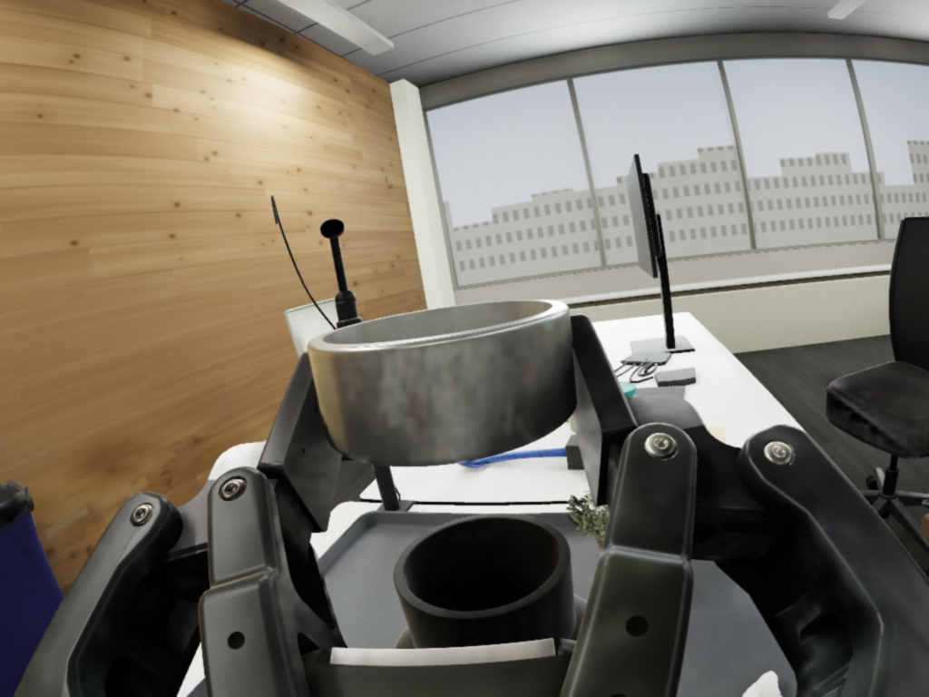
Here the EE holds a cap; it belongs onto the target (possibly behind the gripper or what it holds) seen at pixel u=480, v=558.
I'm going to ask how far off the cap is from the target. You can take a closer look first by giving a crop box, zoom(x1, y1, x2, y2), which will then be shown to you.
zoom(130, 177, 650, 697)
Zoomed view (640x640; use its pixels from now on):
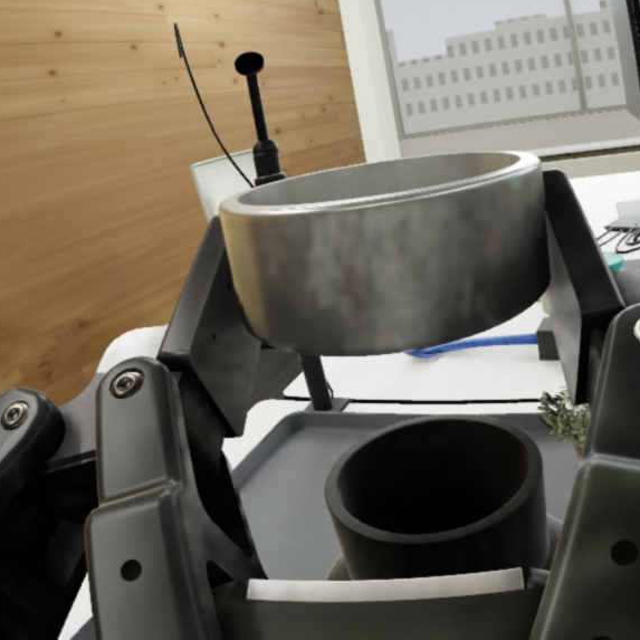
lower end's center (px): (396, 293)
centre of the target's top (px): (431, 469)
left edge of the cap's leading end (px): (246, 314)
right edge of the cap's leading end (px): (544, 268)
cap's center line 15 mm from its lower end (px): (384, 213)
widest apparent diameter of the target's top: 220 px
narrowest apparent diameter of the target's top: 127 px
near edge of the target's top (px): (446, 541)
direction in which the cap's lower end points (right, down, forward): [0.14, 0.97, 0.18]
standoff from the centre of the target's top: 44.0 mm
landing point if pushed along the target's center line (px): (433, 485)

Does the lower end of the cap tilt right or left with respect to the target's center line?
left

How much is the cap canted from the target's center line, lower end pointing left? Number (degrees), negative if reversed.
1.7

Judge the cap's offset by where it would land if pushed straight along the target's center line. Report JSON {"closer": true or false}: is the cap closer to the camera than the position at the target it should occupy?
{"closer": true}

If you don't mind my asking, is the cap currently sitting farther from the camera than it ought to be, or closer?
closer
